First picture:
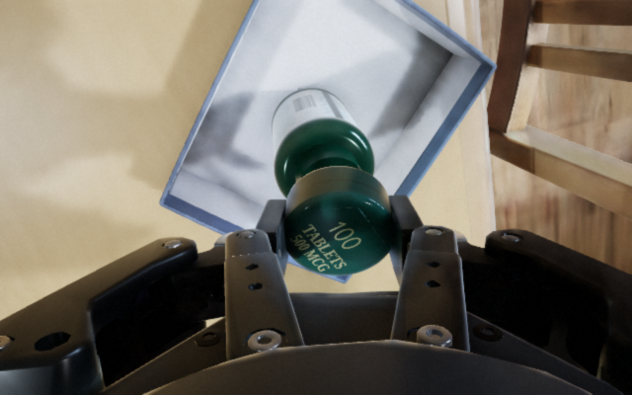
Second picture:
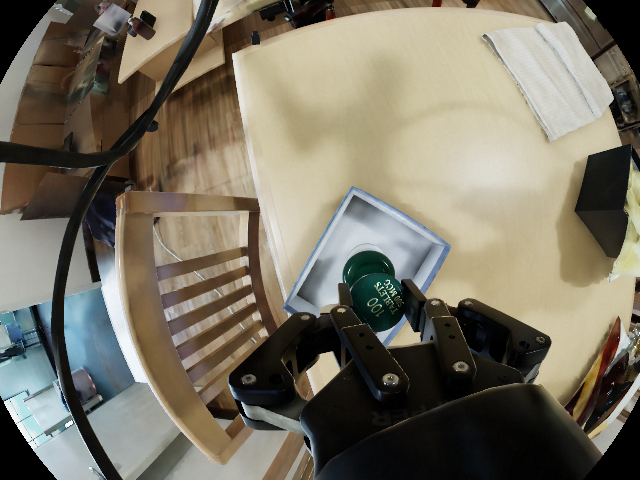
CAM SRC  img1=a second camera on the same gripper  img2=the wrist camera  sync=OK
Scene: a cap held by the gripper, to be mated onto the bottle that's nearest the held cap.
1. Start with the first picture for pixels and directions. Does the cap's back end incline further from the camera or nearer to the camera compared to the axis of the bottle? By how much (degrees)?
further, 11°
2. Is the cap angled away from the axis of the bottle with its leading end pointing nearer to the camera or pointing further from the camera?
nearer
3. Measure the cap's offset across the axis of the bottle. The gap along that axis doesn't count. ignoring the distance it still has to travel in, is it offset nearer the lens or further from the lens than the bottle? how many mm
nearer the lens, 5.9 mm
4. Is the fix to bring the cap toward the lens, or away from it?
Away from the lens, 5.9 mm.
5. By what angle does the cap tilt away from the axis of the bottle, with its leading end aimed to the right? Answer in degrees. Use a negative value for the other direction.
10
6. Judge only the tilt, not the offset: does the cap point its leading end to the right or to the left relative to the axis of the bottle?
right
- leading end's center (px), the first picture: (337, 207)
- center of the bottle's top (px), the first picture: (332, 189)
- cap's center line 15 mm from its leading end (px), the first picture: (338, 234)
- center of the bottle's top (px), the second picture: (370, 283)
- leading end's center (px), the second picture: (374, 300)
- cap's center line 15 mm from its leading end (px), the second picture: (377, 302)
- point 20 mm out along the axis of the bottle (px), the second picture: (370, 290)
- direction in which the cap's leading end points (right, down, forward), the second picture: [0.05, 0.16, 0.99]
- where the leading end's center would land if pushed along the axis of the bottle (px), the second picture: (372, 290)
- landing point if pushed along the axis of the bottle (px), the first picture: (327, 178)
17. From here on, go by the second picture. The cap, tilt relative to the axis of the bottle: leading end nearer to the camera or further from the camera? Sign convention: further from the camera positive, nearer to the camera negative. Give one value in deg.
12
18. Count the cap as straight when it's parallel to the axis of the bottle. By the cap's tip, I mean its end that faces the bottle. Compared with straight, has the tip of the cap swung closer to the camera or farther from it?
farther
